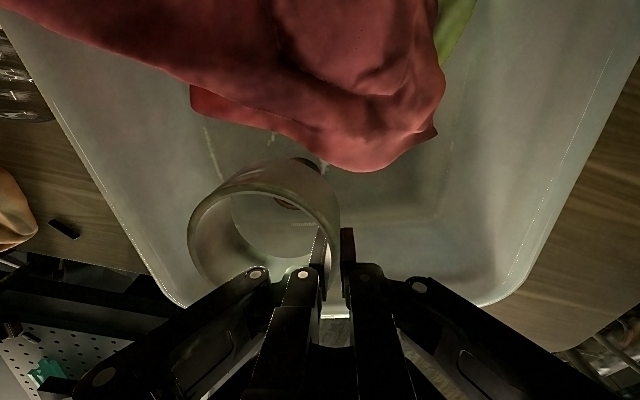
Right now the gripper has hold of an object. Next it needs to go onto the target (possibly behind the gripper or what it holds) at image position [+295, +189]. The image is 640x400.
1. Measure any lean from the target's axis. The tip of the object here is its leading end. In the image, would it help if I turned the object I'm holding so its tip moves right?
No
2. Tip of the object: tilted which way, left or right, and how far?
4.1° to the right
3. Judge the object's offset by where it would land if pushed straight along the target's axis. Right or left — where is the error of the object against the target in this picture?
Left
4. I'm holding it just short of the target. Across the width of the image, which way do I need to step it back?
To the right.
